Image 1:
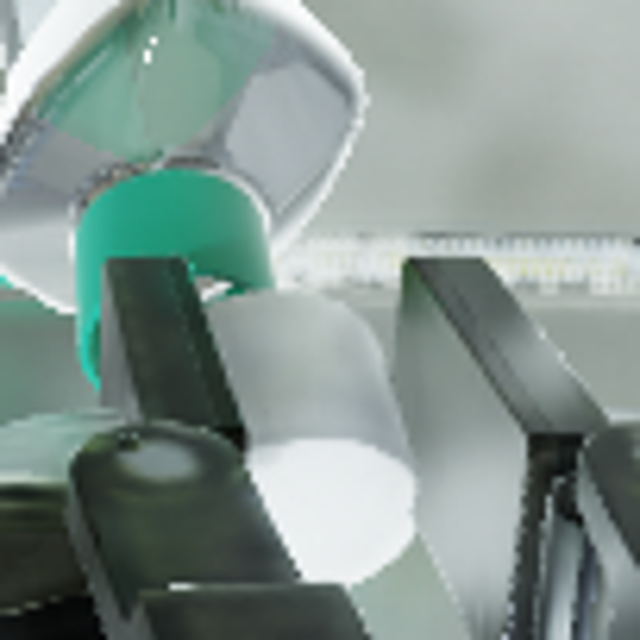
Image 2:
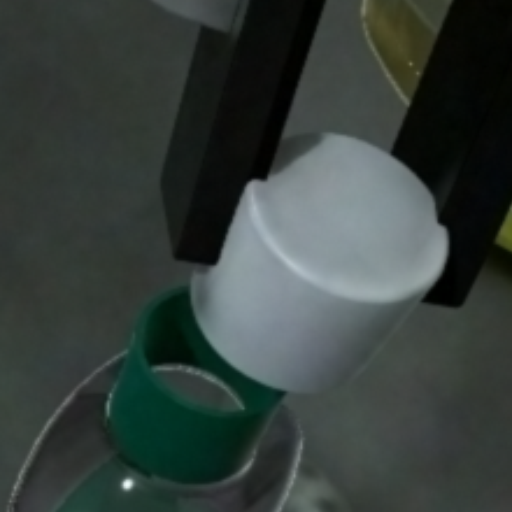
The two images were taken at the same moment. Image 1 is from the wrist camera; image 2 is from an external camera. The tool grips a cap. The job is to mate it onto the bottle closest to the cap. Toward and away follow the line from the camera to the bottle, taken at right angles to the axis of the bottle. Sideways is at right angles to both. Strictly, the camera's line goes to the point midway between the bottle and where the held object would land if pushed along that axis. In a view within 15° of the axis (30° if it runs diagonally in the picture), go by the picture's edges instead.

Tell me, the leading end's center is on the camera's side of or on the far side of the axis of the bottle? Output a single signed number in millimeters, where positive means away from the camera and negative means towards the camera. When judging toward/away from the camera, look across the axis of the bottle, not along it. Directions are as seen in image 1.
-0.8
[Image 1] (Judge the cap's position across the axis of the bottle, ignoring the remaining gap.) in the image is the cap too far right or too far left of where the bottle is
too far right
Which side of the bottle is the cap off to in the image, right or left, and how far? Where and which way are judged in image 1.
Right, 6.8 mm
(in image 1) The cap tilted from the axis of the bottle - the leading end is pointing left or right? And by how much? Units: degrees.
left, 4.3°
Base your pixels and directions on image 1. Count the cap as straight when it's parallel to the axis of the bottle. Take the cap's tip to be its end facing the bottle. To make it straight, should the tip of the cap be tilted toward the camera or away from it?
The tip should be tilted 3.1° away from the camera.
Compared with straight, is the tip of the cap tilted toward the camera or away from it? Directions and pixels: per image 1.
The tip is tilted 3.1° toward the camera.
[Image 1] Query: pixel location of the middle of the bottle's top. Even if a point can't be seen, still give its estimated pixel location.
(181, 346)
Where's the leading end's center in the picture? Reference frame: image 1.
(257, 377)
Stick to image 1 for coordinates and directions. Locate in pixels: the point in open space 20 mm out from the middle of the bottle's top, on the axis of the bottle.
(198, 498)
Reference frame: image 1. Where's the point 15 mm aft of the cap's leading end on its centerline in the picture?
(288, 499)
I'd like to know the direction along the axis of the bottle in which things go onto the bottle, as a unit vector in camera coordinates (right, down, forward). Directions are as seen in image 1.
[0.03, -0.65, 0.76]
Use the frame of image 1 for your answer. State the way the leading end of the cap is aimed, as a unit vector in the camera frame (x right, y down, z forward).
[-0.06, -0.68, 0.73]
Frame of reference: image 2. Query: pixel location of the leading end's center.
(283, 310)
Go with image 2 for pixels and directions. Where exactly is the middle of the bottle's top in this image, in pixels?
(215, 348)
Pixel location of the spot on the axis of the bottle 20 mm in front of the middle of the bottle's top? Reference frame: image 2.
(265, 236)
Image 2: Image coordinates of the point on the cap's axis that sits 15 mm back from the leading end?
(338, 229)
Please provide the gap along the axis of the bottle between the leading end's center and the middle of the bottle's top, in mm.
6.3 mm
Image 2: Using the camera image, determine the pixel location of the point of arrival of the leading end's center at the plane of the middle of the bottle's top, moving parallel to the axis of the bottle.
(267, 342)
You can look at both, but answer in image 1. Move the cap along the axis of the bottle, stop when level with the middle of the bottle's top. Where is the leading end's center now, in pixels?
(250, 332)
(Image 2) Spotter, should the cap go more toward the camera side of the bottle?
Yes
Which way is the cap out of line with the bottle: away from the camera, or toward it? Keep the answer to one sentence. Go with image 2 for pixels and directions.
It is out of line away from the camera.
